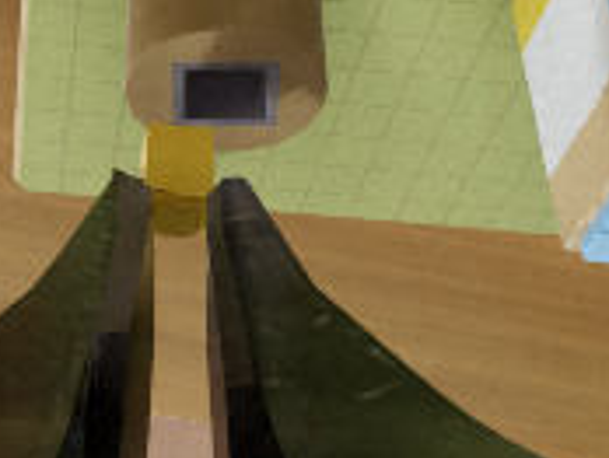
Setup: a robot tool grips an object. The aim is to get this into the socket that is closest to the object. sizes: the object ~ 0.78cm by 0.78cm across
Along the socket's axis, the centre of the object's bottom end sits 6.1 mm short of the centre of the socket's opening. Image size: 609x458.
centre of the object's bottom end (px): [175, 144]
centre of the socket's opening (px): [225, 94]
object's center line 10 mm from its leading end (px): [175, 214]
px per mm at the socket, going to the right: 8.2
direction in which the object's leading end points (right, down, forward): [0.02, -0.76, 0.65]
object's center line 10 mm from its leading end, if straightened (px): [174, 215]
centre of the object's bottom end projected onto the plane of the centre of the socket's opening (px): [176, 104]
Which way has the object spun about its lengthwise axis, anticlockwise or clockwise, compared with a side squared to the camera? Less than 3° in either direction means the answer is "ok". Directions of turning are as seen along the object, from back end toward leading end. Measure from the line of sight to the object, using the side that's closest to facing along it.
clockwise
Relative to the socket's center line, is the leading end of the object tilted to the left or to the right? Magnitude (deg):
0°
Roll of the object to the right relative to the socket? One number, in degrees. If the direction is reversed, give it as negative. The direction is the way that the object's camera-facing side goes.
9
